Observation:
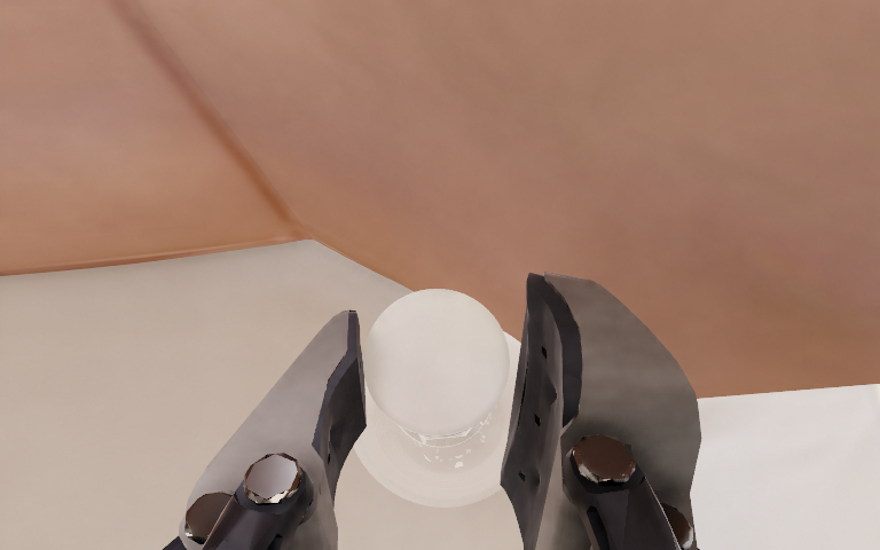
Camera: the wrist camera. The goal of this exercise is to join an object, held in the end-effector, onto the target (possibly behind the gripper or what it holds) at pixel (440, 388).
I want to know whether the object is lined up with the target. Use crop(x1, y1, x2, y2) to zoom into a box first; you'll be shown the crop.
crop(300, 230, 510, 440)
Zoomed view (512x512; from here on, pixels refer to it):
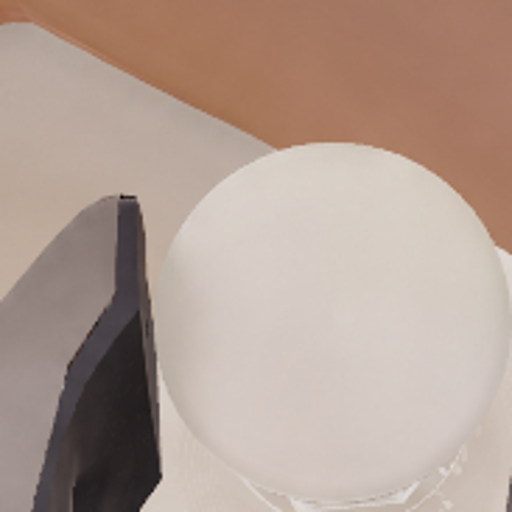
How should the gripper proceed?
Shift the object 0.1 cm to the right and 0.4 cm toward the bottom of the picture. Then slide it straight on.
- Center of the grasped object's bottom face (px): (334, 334)
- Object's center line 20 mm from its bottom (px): (330, 312)
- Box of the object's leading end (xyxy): [171, 173, 498, 503]
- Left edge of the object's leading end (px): (170, 334)
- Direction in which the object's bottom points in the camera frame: [0.01, 0.24, 0.97]
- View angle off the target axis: 4 degrees
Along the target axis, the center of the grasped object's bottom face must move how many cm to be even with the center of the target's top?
Unclear from nearly end-on: about 0 to 1.5 cm. A look from the side would settle it.
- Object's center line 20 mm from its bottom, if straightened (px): (331, 308)
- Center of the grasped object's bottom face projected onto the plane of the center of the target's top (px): (335, 342)
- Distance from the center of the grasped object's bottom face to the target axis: 0.5 cm
